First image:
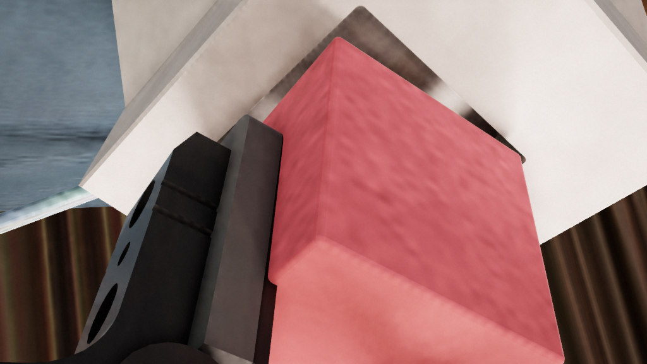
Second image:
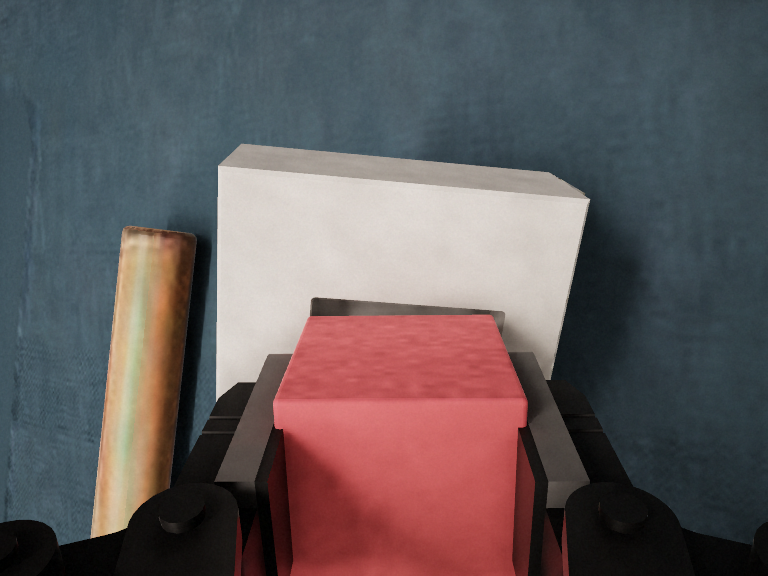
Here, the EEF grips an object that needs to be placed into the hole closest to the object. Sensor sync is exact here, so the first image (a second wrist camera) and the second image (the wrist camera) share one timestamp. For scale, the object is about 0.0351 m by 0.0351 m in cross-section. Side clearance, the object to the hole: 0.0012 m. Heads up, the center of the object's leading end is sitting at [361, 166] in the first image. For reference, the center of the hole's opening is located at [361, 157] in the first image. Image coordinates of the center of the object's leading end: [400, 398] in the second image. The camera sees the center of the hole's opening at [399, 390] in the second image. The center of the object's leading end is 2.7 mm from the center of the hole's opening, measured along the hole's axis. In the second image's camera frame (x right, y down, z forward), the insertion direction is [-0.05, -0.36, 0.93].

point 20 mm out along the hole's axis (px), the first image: [355, 244]
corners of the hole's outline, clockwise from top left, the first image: [203, 154], [360, 3], [528, 160], [362, 267]
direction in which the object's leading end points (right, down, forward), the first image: [0.07, -0.71, 0.70]
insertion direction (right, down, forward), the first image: [0.09, -0.64, 0.76]
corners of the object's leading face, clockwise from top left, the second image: [307, 315], [493, 313], [487, 475], [316, 475]
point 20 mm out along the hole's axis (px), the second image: [407, 449]
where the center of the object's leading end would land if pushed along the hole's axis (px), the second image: [399, 391]
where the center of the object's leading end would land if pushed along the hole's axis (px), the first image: [361, 156]
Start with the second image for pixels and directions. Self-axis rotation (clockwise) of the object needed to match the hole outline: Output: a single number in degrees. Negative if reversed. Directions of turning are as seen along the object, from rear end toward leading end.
7
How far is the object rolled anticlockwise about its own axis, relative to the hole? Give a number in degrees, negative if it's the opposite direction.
7
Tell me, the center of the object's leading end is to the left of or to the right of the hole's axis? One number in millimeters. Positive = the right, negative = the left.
0.1
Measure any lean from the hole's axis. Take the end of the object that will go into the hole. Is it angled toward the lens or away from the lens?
Away from the lens
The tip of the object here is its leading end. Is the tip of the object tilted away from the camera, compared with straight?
Yes
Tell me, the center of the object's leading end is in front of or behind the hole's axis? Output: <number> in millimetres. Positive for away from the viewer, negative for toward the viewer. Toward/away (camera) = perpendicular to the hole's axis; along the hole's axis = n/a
0.3
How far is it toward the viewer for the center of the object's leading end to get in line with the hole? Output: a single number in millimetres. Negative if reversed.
0.3
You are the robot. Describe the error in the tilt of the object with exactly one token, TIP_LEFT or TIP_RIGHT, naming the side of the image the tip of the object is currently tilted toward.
TIP_RIGHT
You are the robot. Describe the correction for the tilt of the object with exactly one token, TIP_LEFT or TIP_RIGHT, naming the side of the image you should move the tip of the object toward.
TIP_LEFT
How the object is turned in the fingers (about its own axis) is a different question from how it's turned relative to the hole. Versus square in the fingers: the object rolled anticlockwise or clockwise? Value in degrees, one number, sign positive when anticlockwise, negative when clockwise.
0
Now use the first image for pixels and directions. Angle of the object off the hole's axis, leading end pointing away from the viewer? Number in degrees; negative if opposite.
-6
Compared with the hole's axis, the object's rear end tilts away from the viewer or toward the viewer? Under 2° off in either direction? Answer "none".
away
